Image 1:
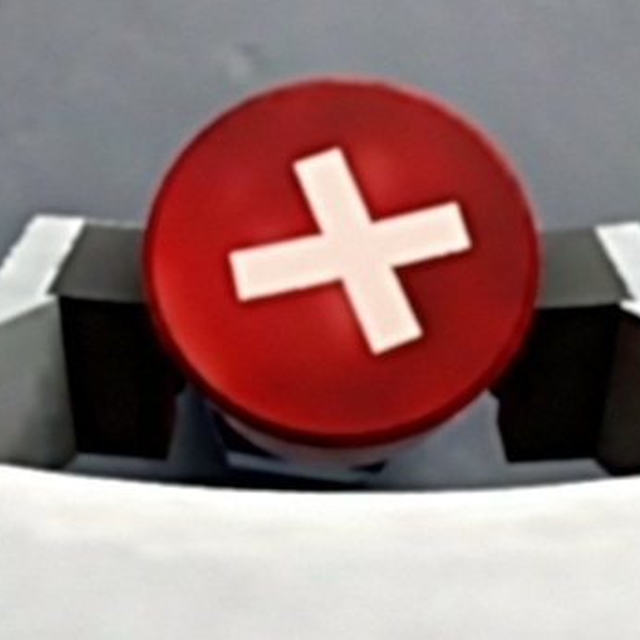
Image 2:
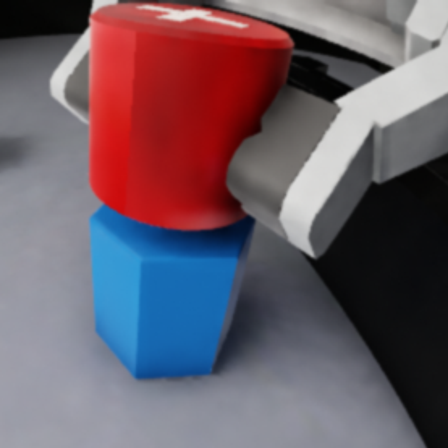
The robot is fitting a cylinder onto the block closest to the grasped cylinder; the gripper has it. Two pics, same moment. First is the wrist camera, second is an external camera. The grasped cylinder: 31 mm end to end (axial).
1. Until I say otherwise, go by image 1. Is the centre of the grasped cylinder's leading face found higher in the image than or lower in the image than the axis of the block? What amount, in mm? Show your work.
Leading end at x=336, y=327, block at x=321, y=339
Gap along the axis ≈ 6.1 mm
Pushed straight on, it lands at x=331, y=337
Its miss has a component of 1.9 px toward the top of the picture
Scale that way ≈ 8.49 px/mm
Offset = 1.9 / 8.49 = 0.2 mm
Answer: 0.2 mm higher
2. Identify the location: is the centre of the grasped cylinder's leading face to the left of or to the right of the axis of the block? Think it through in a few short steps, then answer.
Leading end at x=336, y=327, block at x=321, y=339
Gap along the axis ≈ 6.1 mm
Pushed straight on, it lands at x=331, y=337
Its miss has a component of 10.0 px to the right
Scale that way ≈ 9.01 px/mm
Offset = 10.0 / 9.01 = 1.1 mm
Answer: right
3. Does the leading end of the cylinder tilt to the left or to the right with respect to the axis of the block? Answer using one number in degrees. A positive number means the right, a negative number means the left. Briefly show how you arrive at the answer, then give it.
Leading end at x=336, y=327
30 mm back along its center line: x=341, y=252
If it were straight, that would be at x=372, y=253
The difference has a component of 30.7 px to the left
At about 12.98 px/mm, that's 30.7 / 12.98 = 2.4 mm
Its rear end leans asin(2.4 / 30) = 5° that way, so its leading end points to the right
Answer: 5
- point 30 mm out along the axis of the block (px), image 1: x=349, y=274
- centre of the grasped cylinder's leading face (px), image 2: x=173, y=182
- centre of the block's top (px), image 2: x=175, y=212
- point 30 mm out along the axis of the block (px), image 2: x=186, y=55
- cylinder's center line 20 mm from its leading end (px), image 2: x=186, y=79
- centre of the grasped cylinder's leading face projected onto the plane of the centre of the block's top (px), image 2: x=170, y=210
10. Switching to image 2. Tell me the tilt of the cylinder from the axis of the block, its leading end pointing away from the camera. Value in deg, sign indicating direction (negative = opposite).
3
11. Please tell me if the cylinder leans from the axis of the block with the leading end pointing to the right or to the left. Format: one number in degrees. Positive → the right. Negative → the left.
-3
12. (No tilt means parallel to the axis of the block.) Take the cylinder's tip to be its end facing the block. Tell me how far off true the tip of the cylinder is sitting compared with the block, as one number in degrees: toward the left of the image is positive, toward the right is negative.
3°
